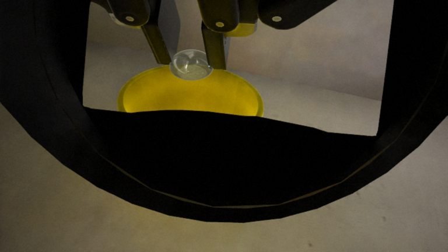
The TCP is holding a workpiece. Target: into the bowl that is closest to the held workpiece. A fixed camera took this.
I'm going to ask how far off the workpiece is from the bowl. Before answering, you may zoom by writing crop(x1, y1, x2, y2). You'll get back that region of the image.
crop(60, 0, 310, 250)
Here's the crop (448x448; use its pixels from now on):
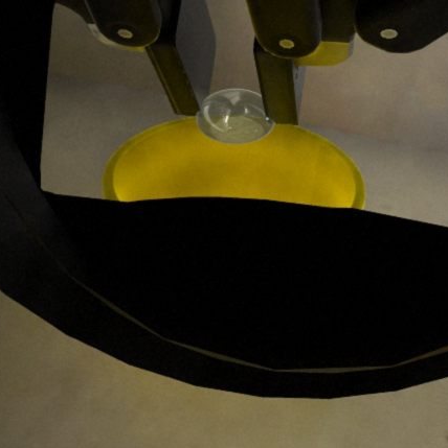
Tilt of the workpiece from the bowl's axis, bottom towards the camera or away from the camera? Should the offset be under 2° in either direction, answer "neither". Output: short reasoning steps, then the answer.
Bottom at (235, 130)
10 mm back along its center line: (235, 91)
If it were straight, that would be at (237, 92)
The difference has a component of 0.4 px away from the camera
At about 1.93 px/mm, that's 0.4 / 1.93 = 0.2 mm
Its upper end leans asin(0.2 / 10) = 1° that way, so its bottom points towards the camera
Final answer: neither
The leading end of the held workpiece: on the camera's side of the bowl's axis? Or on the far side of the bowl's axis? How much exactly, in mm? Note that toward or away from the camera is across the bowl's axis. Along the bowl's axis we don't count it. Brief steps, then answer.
Bottom at (235, 130), bowl at (236, 175)
Gap along the axis ≈ 2.9 mm
Pushed straight in, it lands at (235, 140)
Its miss has a component of 34.9 px away from the camera
Scale that way ≈ 2.21 px/mm
Offset = 34.9 / 2.21 = 15.8 mm
Final answer: 15.8 mm to the far side
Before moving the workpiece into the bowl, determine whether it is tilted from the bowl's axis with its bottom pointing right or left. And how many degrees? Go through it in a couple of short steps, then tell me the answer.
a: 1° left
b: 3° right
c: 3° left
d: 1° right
Bottom at (235, 130)
10 mm back along its center line: (235, 91)
If it were straight, that would be at (237, 92)
The difference has a component of 2.2 px left
At about 4.31 px/mm, that's 2.2 / 4.31 = 0.5 mm
Its upper end leans asin(0.5 / 10) = 3° that way, so its bottom points right
Final answer: b
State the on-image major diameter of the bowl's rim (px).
241
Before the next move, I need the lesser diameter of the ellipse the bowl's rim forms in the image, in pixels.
131
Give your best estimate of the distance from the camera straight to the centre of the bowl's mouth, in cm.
17.8 cm
